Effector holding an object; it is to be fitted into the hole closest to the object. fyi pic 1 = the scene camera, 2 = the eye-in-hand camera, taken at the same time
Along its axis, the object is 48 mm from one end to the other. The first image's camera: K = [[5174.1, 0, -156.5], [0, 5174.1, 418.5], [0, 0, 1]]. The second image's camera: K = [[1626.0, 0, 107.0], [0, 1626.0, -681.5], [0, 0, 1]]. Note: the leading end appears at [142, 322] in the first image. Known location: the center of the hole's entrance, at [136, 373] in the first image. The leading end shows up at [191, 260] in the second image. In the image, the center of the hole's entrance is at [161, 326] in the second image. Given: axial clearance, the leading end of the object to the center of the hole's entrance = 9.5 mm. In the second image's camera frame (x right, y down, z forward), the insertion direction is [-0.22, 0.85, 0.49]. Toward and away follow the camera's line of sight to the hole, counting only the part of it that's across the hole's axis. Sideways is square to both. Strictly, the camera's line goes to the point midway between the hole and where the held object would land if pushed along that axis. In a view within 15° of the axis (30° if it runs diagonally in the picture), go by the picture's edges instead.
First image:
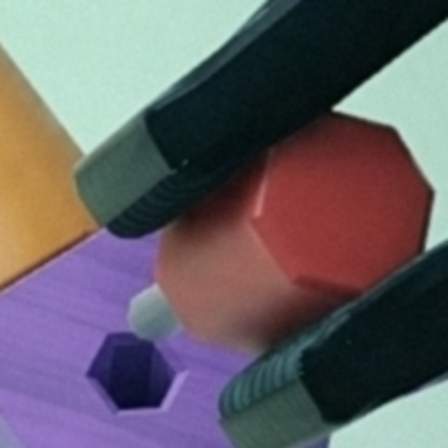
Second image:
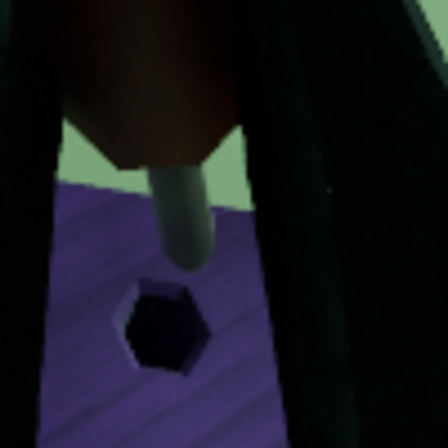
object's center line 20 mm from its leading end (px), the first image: [221, 276]
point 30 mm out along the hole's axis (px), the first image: [155, 211]
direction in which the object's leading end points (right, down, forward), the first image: [-0.24, 0.15, 0.96]
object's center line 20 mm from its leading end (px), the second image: [165, 115]
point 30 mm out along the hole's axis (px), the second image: [259, 94]
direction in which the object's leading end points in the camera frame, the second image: [0.12, 0.83, 0.55]
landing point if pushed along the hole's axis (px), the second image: [163, 327]
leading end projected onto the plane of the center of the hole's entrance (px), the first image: [136, 371]
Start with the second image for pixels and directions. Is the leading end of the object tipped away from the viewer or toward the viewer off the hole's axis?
away
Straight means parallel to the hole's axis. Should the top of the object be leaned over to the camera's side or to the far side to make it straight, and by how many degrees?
To the far side, 12 degrees.
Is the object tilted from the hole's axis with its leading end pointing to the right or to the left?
right
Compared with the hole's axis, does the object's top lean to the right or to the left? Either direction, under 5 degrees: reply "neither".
left
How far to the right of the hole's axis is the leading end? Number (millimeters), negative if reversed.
0.2
